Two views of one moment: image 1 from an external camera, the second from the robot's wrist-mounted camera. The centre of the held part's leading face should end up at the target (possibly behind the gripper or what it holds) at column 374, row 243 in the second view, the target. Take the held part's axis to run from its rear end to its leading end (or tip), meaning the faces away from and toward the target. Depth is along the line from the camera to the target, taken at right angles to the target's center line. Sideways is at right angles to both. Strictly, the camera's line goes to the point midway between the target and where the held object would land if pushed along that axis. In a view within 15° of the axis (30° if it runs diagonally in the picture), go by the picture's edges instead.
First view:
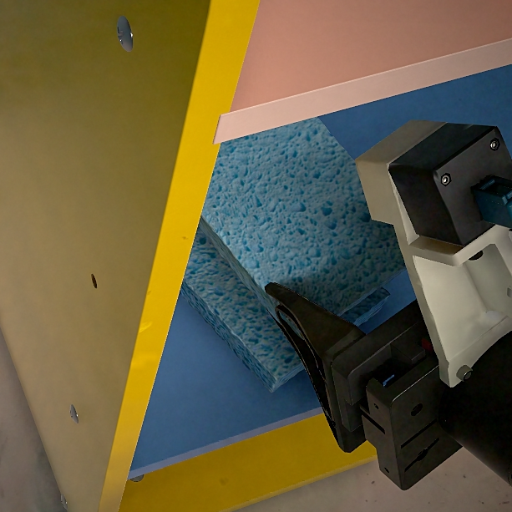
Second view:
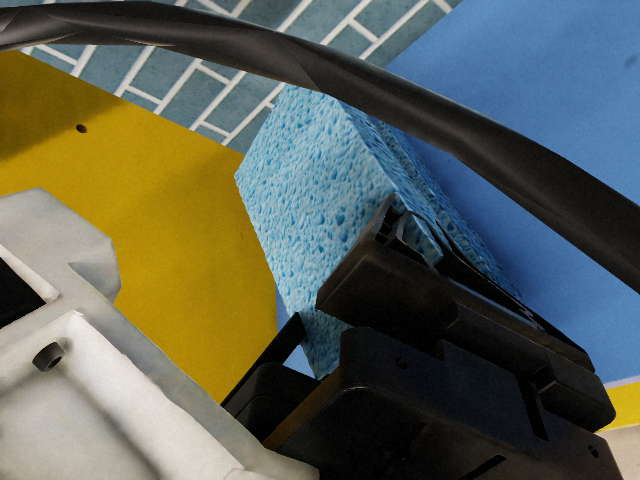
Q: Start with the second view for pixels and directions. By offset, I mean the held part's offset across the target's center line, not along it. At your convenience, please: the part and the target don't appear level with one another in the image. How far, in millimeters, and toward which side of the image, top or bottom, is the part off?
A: Toward the top, 7 mm
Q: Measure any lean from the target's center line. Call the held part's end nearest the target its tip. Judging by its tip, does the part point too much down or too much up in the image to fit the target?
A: up
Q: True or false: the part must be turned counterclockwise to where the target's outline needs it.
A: True
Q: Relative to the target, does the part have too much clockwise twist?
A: Yes.
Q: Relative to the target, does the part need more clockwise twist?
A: No.
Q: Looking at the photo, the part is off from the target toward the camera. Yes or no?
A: Yes
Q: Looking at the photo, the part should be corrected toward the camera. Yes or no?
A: No
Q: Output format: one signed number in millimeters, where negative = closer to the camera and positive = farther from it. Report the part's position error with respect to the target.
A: -4
